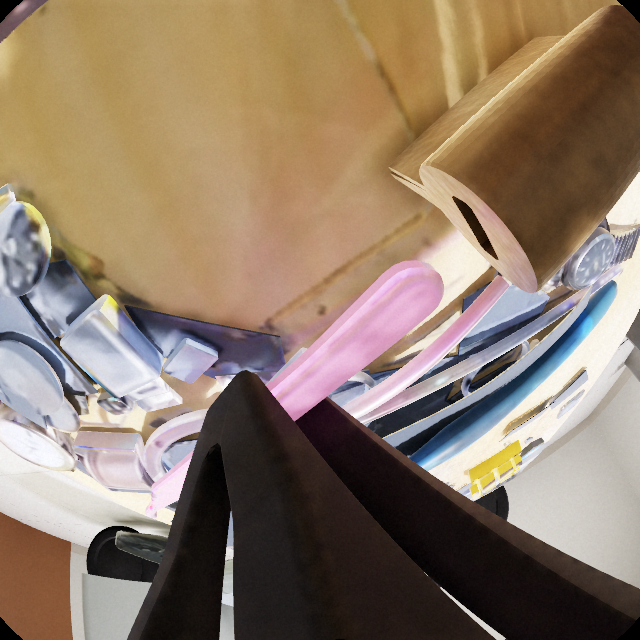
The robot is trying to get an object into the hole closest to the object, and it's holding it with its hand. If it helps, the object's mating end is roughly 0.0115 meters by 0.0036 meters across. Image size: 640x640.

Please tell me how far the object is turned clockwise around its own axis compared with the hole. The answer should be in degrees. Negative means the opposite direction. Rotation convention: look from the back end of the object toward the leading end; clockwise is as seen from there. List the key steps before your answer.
Across its leading end, its midline runs from (432, 265) to (443, 276)
Matched to the hole, that would run from (432, 265) to (443, 277)
So it's rolled about 2° anticlockwise
Final answer: -2
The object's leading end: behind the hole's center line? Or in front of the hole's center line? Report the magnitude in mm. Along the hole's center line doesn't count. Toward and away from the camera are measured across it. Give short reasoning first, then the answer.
Leading end at (437, 271), hole at (477, 230)
Gap along the axis ≈ 8.1 mm
Pushed straight in, it lands at (476, 234)
Its miss has a component of 4.3 px away from the viewer
Scale that way ≈ 1.48 px/mm
Offset = 4.3 / 1.48 = 2.9 mm
Final answer: behind, 2.9 mm
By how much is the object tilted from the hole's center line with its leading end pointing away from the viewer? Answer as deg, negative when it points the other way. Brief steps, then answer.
If it were straight, the object would be seen about 88° from end-on
It's seen about 88° from end-on
Its back end leans 88 - 88 = 0°
Final answer: 0
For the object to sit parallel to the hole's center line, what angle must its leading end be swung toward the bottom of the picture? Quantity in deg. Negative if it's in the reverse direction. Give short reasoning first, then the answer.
Leading end at (437, 271)
50 mm back along its center line: (241, 437)
If it were straight, that would be at (241, 440)
The difference has a component of 2.8 px toward the top of the picture
At about 4.7 px/mm, that's 2.8 / 4.7 = 0.6 mm
Its back end leans asin(0.6 / 50) = 1° that way, so its leading end points toward the bottom of the picture
Final answer: -1
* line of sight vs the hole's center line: 77 degrees
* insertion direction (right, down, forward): [0.67, -0.65, -0.35]
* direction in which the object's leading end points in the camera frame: [0.68, -0.64, -0.36]
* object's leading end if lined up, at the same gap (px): (436, 269)
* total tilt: 1 degree
